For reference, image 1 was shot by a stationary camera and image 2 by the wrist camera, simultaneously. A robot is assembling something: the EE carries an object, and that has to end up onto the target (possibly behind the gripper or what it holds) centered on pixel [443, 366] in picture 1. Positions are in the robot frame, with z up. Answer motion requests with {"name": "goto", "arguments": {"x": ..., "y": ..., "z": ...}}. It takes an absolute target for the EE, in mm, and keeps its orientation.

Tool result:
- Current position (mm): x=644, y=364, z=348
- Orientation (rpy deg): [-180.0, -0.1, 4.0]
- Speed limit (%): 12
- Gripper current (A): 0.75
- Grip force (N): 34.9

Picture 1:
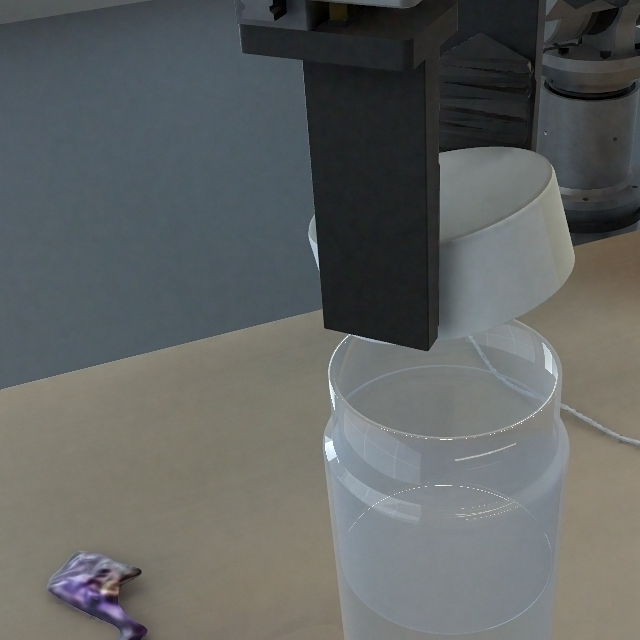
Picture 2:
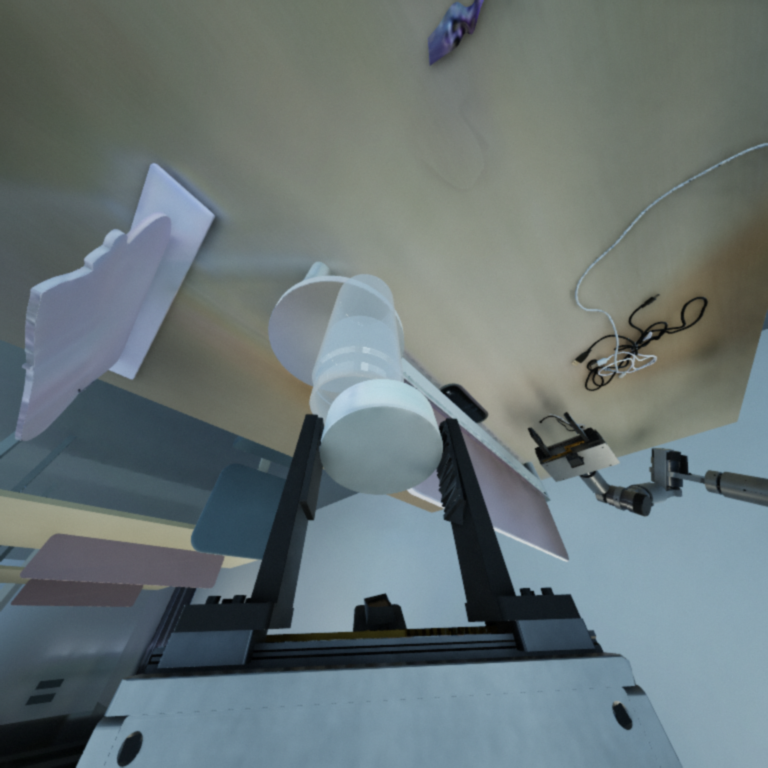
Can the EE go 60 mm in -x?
{"name": "goto", "arguments": {"x": 584, "y": 364, "z": 348}}
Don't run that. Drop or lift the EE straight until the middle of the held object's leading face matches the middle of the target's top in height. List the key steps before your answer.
Now at x=644, y=364, z=348
Move by x=0, y=0, z=-17
x: 644 + 0 = 644
y: 364 + 0 = 364
z: 348 - 17 = 331
Answer: {"name": "goto", "arguments": {"x": 644, "y": 364, "z": 331}}
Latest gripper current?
0.75 A
